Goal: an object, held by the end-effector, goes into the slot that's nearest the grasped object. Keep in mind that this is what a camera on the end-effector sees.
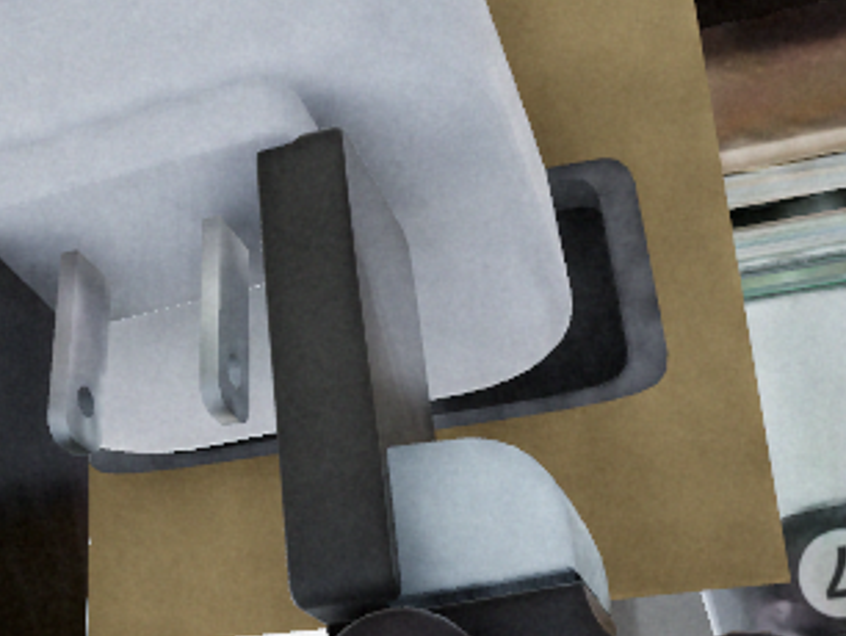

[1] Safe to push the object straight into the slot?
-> No. Swing the object's tail end 5° right and 19° down in the image, pivoting on its leading end. Turn it 2° clockwise, as seen from its tail end. Shift the object 0.0037 m up in the image. Then push it straight in.
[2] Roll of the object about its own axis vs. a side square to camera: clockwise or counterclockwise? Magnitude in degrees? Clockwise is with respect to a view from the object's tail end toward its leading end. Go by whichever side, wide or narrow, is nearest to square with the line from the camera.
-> 30° clockwise
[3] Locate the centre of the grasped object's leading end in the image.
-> (324,345)
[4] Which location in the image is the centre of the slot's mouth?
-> (349,322)
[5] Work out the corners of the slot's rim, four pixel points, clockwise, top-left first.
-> (95,259), (599,173), (633,392), (114,462)
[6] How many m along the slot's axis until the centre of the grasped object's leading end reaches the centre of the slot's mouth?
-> Can't tell exactly from nearly end-on: roughly 0.0040 to 0.0230 m. A look from the side would settle it.
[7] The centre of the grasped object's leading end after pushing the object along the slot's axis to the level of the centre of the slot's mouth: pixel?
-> (344,352)
